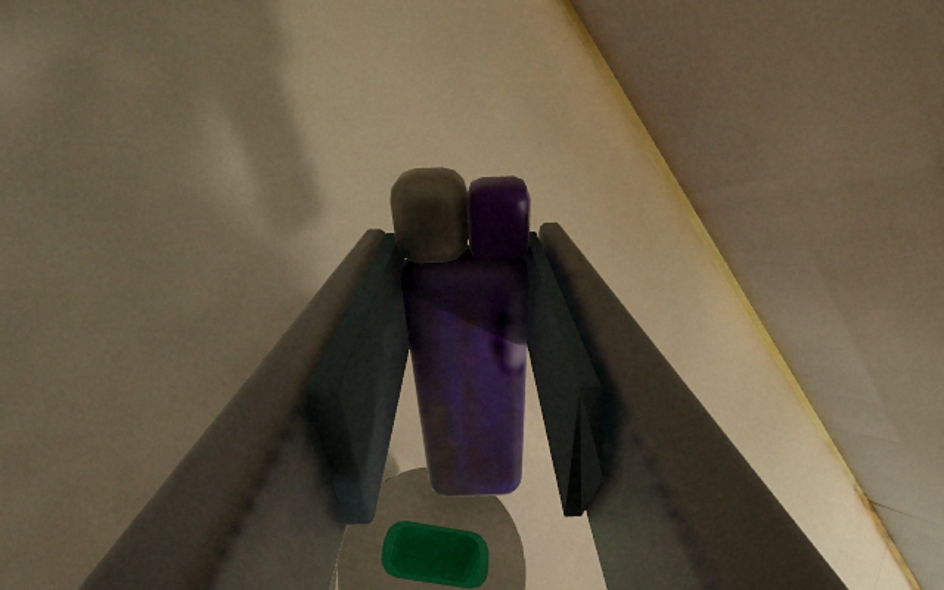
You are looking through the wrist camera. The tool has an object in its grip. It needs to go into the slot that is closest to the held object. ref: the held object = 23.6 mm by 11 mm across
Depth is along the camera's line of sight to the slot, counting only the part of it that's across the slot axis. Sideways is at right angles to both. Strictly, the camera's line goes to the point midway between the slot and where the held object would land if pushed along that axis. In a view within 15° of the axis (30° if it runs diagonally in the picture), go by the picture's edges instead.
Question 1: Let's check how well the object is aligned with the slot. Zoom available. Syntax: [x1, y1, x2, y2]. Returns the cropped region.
[230, 20, 800, 590]
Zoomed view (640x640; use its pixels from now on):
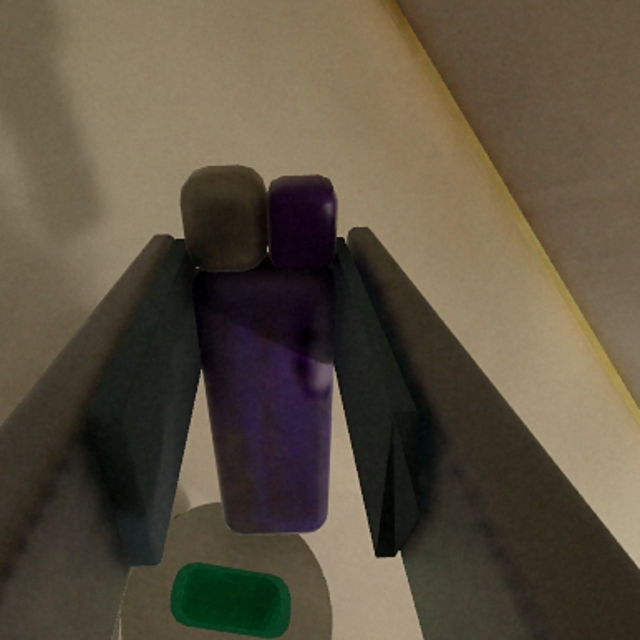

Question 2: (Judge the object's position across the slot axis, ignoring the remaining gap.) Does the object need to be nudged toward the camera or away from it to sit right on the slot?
Toward it

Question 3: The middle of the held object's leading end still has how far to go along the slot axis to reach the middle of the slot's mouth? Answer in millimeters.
23 mm

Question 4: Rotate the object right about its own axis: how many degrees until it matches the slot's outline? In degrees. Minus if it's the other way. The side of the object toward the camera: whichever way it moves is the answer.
-2.8

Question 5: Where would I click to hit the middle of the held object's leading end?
[276, 519]

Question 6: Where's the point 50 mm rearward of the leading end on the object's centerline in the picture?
[267, 341]

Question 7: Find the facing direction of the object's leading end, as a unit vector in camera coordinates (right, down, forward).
[0.04, 0.86, 0.51]

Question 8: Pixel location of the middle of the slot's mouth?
[232, 598]

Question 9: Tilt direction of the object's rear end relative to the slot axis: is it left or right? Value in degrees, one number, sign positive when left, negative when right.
15.6

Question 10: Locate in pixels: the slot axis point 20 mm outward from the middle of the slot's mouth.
[247, 558]

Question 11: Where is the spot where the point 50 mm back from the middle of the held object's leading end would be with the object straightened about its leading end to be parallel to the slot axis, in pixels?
[342, 361]

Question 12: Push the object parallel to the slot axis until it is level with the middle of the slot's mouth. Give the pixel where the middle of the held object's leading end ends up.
[255, 567]
